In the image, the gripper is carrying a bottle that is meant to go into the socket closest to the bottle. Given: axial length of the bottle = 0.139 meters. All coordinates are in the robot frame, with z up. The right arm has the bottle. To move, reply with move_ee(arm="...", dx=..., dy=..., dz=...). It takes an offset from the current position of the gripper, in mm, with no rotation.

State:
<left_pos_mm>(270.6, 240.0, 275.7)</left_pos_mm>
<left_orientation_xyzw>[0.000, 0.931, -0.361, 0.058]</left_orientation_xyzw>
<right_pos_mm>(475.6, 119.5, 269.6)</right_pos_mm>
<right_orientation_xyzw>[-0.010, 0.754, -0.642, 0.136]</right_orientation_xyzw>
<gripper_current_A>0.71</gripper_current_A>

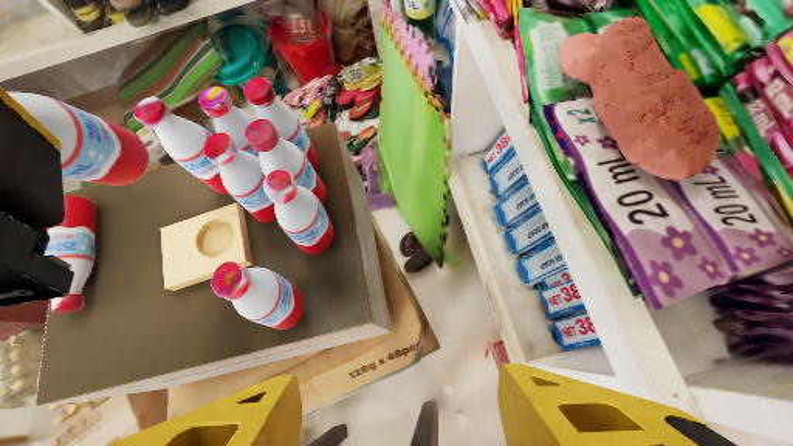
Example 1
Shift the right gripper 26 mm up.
move_ee(arm="right", dx=0.0, dy=0.0, dz=26.0)
